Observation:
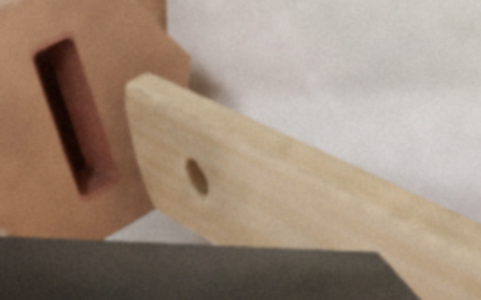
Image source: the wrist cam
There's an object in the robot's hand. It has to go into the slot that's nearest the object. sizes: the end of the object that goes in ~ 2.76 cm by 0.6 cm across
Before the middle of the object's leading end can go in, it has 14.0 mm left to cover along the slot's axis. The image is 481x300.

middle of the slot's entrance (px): (76, 118)
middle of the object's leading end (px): (143, 137)
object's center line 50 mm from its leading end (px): (307, 222)
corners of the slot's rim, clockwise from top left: (31, 54), (71, 35), (118, 177), (81, 199)
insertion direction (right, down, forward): [-0.61, -0.15, 0.78]
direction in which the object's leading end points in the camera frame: [-0.55, -0.28, 0.78]
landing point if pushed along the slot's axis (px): (103, 127)
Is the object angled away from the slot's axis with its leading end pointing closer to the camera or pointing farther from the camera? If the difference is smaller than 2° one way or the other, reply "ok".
ok
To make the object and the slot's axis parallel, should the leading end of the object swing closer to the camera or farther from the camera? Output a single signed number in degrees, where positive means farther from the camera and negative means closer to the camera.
-1
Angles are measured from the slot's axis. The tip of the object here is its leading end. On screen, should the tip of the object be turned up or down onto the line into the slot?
down
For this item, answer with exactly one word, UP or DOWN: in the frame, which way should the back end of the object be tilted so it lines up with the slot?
UP
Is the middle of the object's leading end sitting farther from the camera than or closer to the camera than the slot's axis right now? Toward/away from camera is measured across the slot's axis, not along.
farther
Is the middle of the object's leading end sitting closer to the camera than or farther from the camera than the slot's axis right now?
farther
